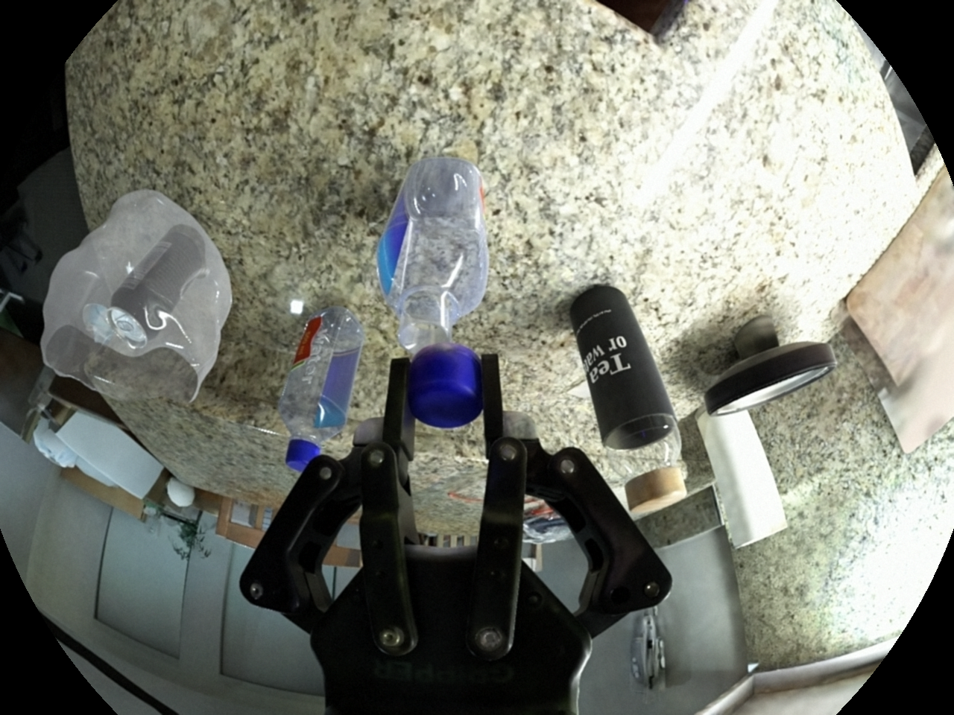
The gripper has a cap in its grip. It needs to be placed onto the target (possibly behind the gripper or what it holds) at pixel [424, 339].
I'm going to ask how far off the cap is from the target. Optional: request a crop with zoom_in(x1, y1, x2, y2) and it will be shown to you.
zoom_in(330, 270, 530, 470)
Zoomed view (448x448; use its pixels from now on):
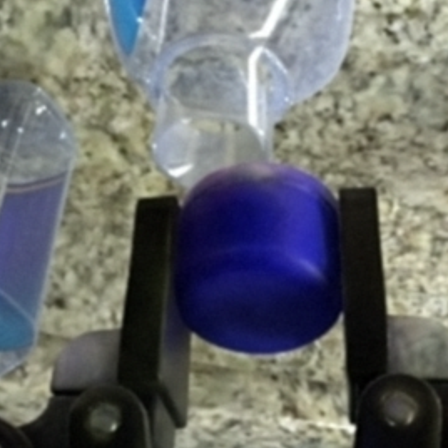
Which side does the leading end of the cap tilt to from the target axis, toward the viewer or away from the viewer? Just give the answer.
Away
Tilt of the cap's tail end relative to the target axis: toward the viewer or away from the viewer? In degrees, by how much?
Toward, 5.6°
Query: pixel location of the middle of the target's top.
(211, 154)
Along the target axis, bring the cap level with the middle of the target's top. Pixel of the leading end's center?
(263, 148)
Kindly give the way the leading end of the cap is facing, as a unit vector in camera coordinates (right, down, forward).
[-0.03, -0.70, 0.71]
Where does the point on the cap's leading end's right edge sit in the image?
(342, 227)
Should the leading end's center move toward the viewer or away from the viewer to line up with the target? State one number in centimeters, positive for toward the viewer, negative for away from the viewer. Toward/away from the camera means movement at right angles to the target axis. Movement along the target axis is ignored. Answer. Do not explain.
-0.27
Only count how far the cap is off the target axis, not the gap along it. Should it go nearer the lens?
No
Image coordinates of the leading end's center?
(261, 221)
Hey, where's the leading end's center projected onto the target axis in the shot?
(205, 226)
